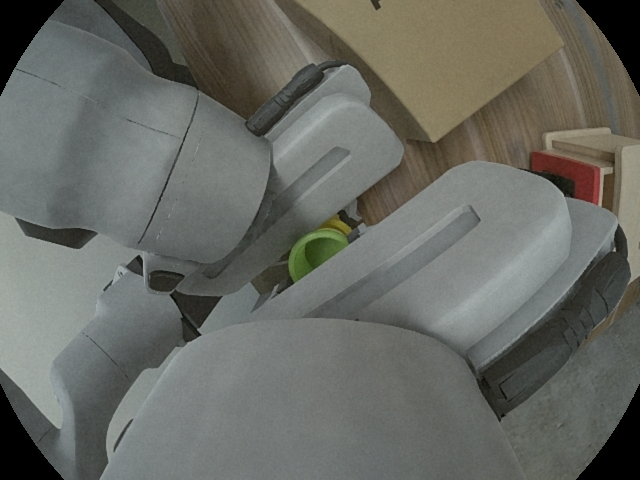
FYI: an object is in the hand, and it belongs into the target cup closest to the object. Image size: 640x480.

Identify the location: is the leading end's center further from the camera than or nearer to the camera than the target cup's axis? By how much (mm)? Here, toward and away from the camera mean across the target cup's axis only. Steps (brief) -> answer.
Leading end at (327, 251), target cup at (325, 248)
Gap along the axis ≈ 9.5 mm
Pushed straight in, it lands at (328, 246)
Its miss has a component of 2.4 px nearer to the camera
Scale that way ≈ 1.03 px/mm
Offset = 2.4 / 1.03 = 2.3 mm
Final answer: nearer, 2.3 mm
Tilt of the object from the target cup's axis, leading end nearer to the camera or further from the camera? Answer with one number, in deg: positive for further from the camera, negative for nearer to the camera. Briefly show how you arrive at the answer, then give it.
If it were straight, the object would be seen about 28° from end-on
It's seen about 17° from end-on
Its tail end leans 28 - 17 = 11° nearer to the camera, so its leading end points further from the camera
Final answer: +11
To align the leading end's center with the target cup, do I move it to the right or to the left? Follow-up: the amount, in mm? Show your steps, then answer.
Leading end at (327, 251), target cup at (325, 248)
Gap along the axis ≈ 9.5 mm
Pushed straight in, it lands at (328, 246)
Its miss has a component of 2.4 px to the right
Scale that way ≈ 1.16 px/mm
Offset = 2.4 / 1.16 = 2.1 mm
Final answer: left, 2.1 mm
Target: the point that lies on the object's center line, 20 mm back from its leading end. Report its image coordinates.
(326, 259)
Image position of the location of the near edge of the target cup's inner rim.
(331, 224)
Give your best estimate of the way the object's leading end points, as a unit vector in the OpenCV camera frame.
[0.08, -0.25, 0.97]
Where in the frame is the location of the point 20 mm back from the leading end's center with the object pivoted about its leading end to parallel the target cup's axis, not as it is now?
(324, 263)
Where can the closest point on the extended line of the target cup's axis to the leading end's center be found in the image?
(324, 253)
